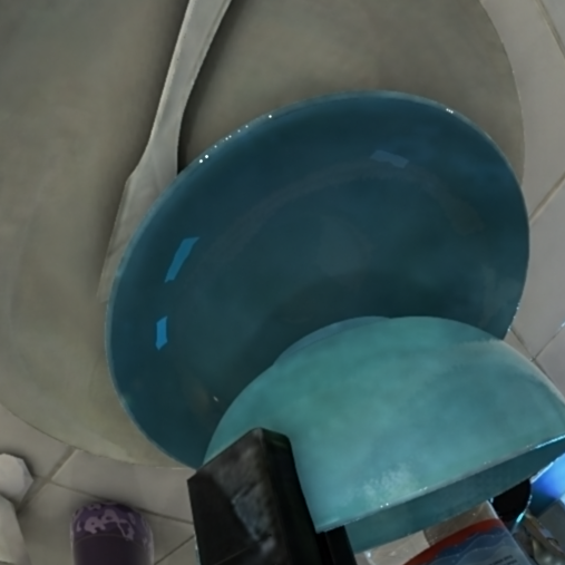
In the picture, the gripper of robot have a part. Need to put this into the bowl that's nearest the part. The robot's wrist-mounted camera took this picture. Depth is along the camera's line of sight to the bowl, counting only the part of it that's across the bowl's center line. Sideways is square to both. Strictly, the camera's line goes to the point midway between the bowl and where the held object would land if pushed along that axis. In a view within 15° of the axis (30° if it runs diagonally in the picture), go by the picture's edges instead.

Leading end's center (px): (338, 358)
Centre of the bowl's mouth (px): (351, 334)
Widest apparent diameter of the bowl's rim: 445 px
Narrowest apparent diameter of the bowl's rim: 339 px
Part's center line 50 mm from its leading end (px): (396, 520)
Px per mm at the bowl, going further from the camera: 2.2
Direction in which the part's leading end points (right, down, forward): [-0.22, -0.73, 0.65]
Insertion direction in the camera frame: [-0.26, -0.49, 0.83]
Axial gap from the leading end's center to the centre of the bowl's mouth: 7.1 mm
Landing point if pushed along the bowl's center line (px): (329, 344)
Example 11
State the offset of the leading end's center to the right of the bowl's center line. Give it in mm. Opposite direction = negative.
-7.2
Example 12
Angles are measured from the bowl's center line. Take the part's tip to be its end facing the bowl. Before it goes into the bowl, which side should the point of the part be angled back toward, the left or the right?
It should be angled back toward the left.
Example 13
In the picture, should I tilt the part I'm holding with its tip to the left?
Yes
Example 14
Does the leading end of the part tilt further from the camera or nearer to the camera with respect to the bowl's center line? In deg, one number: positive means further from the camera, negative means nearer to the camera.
-14.3
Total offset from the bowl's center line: 7.4 mm
